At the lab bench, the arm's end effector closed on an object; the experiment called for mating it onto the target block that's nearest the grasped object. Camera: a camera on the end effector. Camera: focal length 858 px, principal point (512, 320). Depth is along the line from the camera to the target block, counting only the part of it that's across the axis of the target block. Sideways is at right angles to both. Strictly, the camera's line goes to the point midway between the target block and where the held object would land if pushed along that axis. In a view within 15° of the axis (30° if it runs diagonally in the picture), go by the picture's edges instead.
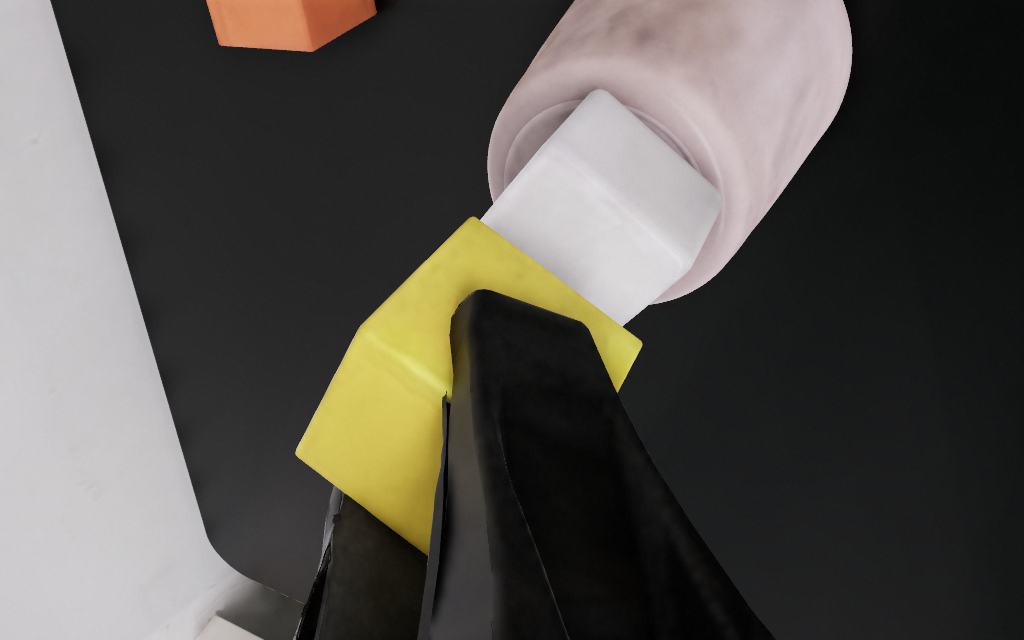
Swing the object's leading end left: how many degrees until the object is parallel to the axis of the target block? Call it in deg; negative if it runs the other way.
1

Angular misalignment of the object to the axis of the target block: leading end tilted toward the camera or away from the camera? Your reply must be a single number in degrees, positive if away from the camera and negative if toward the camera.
2

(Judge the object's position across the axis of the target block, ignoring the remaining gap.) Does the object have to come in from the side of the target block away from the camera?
Yes

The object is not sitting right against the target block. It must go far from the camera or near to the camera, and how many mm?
Near to the camera, by 8.8 mm.

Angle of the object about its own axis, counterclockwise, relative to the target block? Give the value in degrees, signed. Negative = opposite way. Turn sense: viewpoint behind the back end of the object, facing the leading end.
7

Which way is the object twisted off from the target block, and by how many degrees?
Counterclockwise, 7°

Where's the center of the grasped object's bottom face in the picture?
(515, 339)

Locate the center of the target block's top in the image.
(565, 262)

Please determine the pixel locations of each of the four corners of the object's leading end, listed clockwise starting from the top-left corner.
(473, 212), (649, 341), (551, 449), (401, 338)

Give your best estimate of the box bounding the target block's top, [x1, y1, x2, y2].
[455, 143, 690, 363]

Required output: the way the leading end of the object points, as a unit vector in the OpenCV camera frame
[0.41, -0.53, 0.74]

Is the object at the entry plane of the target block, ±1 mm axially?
no

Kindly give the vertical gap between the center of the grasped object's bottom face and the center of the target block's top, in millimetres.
14.4 mm

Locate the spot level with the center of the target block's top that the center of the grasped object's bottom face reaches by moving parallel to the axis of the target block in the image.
(546, 294)

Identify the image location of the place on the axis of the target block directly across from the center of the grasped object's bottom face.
(533, 306)

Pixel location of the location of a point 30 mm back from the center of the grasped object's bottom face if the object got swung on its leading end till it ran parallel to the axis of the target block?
(432, 457)

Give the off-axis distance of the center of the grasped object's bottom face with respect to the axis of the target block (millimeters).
8.8 mm
